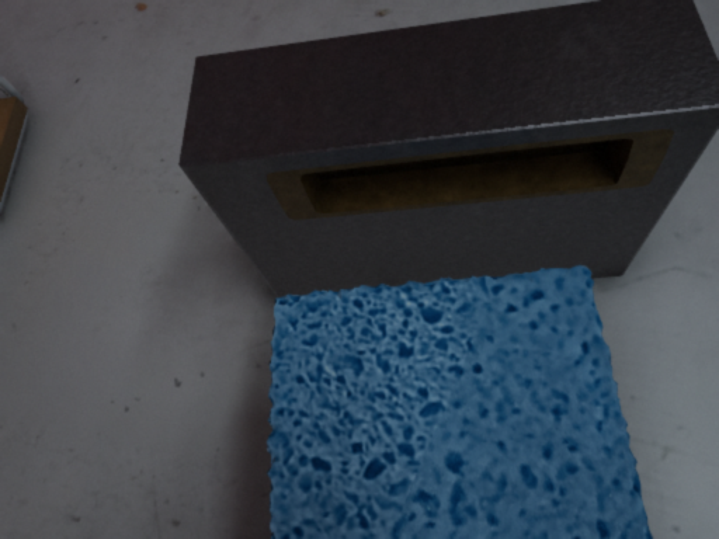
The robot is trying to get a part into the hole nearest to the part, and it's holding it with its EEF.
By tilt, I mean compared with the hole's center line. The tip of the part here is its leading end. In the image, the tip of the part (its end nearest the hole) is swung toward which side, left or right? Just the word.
left
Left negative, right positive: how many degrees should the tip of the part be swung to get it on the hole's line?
2°
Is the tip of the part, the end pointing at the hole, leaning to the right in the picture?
No
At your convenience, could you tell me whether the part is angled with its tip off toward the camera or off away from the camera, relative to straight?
Toward
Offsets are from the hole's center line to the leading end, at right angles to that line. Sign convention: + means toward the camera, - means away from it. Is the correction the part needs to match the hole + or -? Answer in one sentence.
The correction is +.
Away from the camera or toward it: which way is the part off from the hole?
away
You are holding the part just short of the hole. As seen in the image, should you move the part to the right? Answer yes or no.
Yes
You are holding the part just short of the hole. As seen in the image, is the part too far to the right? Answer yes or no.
No
